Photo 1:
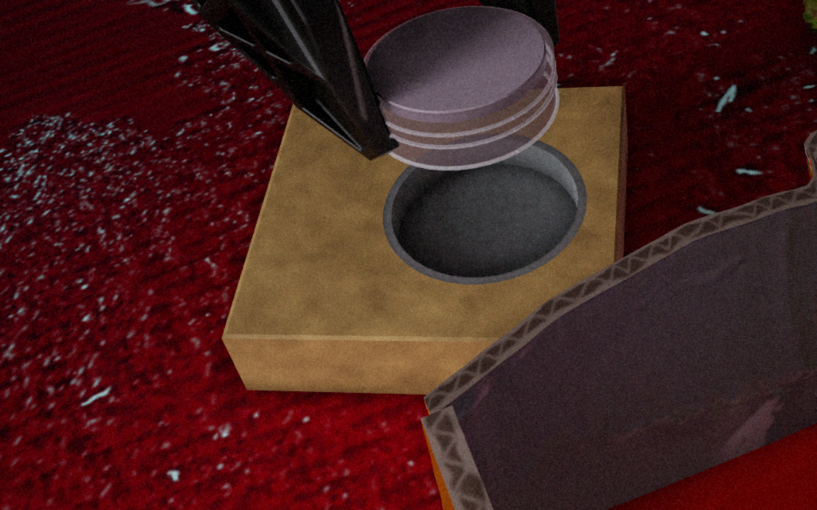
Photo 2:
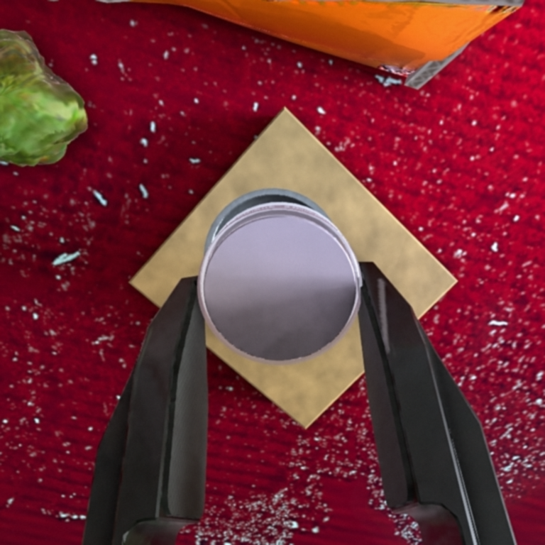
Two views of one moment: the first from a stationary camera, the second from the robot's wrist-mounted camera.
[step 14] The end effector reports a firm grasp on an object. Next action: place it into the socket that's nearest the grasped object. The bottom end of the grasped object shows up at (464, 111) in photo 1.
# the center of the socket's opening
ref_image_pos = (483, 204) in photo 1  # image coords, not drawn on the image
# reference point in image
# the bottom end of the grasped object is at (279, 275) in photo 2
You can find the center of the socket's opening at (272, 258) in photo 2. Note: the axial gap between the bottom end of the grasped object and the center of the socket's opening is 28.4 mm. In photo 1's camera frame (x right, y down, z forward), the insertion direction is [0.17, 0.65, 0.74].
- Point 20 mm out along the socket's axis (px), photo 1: (471, 139)
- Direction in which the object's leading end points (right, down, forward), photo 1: [0.17, 0.71, 0.68]
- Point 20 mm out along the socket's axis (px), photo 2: (275, 270)
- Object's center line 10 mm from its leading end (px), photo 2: (279, 287)
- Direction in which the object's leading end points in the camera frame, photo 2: [0.02, -0.28, 0.96]
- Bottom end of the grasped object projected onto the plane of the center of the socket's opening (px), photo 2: (274, 256)
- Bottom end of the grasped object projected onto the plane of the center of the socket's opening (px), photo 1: (482, 207)
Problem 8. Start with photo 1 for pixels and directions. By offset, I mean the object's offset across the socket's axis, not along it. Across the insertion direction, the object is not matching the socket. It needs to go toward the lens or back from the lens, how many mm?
Back from the lens, 0.7 mm.
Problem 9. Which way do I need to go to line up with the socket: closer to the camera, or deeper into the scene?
Deeper into the scene.
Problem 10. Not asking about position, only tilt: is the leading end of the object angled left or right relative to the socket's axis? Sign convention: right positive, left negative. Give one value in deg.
-0.9
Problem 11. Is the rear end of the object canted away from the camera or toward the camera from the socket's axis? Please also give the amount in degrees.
5.2 degrees away
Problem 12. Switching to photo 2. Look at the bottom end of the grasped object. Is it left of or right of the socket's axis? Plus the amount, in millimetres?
0.6 mm right
